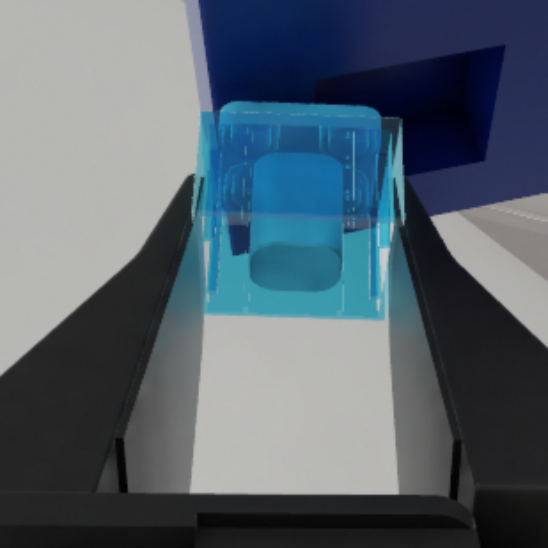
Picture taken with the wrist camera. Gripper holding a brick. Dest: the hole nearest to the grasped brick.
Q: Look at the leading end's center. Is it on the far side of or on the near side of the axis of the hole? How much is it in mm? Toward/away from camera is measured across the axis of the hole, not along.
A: Near side, 10 mm

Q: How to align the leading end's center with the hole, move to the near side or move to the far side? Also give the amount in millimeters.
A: Far side, 10 mm

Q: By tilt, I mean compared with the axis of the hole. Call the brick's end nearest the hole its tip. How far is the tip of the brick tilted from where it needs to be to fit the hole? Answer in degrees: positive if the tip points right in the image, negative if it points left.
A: +13°

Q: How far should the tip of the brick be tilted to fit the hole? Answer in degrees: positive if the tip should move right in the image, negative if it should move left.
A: -13°

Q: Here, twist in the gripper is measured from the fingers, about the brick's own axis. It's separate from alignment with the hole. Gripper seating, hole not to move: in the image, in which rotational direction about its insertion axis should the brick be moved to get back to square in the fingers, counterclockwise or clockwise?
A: Counterclockwise

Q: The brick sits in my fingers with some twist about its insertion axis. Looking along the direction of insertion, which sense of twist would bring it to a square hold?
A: Counterclockwise

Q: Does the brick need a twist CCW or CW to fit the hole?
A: It needs a 3° twist CCW.

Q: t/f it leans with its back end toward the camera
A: true

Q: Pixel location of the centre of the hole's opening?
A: (406, 123)

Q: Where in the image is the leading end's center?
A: (298, 150)

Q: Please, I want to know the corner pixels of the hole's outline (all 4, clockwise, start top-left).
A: (314, 80), (505, 44), (484, 160), (316, 194)

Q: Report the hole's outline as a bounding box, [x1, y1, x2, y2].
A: [314, 44, 505, 194]

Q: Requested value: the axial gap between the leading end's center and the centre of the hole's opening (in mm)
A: 6 mm

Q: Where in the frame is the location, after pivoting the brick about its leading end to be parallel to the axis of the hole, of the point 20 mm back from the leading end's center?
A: (325, 246)

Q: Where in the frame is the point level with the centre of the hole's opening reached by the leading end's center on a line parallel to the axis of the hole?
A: (291, 124)

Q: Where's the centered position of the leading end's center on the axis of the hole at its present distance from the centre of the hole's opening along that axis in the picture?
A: (414, 148)
